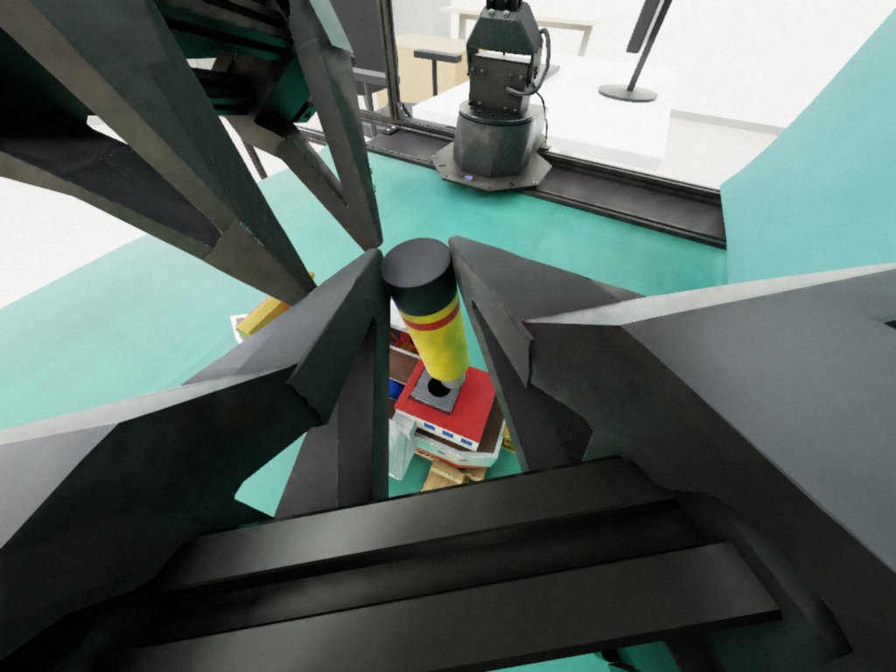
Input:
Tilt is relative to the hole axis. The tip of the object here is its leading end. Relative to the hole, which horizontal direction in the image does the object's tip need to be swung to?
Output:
Left
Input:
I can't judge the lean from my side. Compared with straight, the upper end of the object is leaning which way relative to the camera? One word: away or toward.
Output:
toward
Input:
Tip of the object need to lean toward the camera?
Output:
Yes
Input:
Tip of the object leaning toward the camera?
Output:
No
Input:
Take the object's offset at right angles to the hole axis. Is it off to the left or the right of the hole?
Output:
right
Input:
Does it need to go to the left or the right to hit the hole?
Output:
left
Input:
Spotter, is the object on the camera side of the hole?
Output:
Yes
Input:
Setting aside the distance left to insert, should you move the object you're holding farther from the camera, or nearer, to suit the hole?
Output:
Farther
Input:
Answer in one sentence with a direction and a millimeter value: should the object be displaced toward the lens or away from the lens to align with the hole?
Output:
It should be displaced 4.8 mm away from the lens.
